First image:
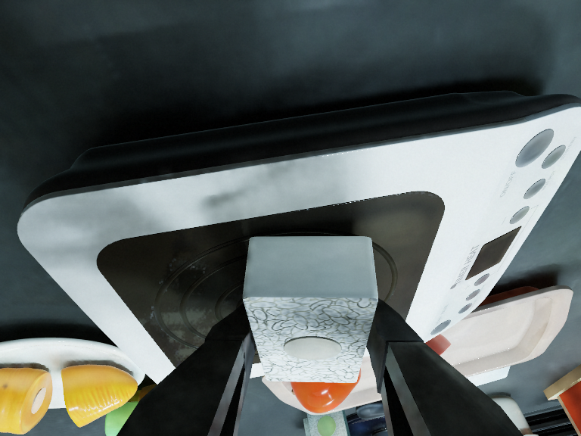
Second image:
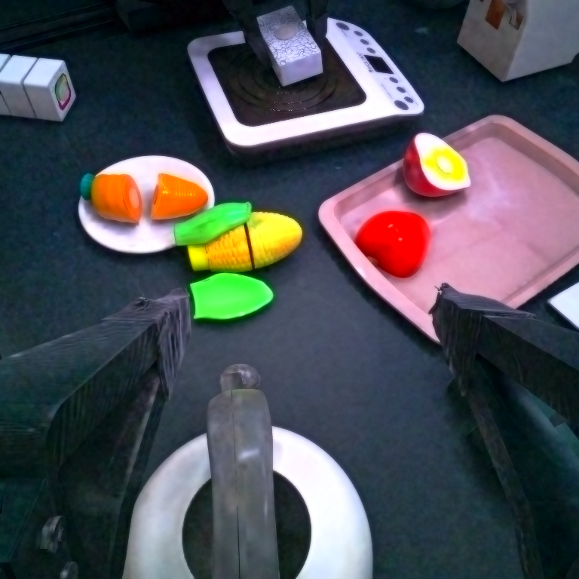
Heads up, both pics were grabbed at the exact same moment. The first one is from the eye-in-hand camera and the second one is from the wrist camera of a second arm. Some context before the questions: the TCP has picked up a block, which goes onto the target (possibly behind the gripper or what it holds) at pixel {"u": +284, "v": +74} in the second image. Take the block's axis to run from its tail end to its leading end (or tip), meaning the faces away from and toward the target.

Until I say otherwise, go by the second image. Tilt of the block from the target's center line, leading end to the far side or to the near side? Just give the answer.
Far side
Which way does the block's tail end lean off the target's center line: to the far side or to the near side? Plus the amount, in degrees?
Near side, 5 degrees
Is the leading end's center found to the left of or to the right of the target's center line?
Right
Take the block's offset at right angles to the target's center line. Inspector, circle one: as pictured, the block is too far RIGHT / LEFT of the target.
Right
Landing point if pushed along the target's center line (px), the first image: (307, 280)
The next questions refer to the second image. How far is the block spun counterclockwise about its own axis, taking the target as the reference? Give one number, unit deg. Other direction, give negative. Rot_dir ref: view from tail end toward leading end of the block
-1
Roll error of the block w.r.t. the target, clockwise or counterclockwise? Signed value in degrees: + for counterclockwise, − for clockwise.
-1
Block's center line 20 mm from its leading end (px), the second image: (285, 34)
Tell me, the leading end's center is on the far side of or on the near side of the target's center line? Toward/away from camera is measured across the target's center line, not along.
Far side
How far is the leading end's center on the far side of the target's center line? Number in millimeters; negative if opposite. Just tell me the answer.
+19.0
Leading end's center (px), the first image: (310, 293)
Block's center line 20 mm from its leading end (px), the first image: (310, 347)
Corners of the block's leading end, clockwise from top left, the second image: (257, 39), (295, 26), (323, 72), (282, 87)
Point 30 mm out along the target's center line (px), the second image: (285, 41)
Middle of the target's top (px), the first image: (284, 305)
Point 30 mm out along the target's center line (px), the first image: (297, 380)
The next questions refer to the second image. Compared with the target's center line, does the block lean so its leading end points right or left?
Right
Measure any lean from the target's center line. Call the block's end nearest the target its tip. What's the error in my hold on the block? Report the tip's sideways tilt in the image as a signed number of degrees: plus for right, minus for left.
10°
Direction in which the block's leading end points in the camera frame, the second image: [0.13, 0.49, 0.86]
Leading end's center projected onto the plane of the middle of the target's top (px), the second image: (288, 61)
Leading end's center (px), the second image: (289, 55)
